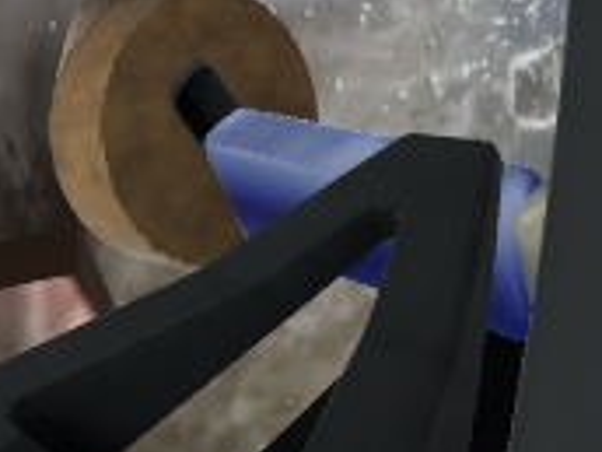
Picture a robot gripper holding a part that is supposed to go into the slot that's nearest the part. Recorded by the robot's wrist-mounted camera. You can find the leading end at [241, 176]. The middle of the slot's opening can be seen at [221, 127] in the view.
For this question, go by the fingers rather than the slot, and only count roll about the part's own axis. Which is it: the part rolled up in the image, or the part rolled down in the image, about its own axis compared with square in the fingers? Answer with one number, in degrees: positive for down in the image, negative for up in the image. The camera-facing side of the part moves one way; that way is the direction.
-10

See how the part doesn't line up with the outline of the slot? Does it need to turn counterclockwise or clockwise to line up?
counterclockwise

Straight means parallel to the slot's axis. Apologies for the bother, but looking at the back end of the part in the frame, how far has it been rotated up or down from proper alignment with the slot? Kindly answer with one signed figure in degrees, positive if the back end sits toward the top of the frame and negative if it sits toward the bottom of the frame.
-9°

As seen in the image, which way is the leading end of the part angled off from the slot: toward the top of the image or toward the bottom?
top

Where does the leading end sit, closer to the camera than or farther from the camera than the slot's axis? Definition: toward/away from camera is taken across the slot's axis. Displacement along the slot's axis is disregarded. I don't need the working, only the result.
Closer

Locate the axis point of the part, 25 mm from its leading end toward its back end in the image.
[345, 207]

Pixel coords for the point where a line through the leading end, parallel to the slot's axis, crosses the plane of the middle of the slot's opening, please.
[171, 172]

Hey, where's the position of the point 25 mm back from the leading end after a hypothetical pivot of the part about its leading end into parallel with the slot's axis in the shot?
[349, 181]

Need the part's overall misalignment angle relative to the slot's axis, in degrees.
9
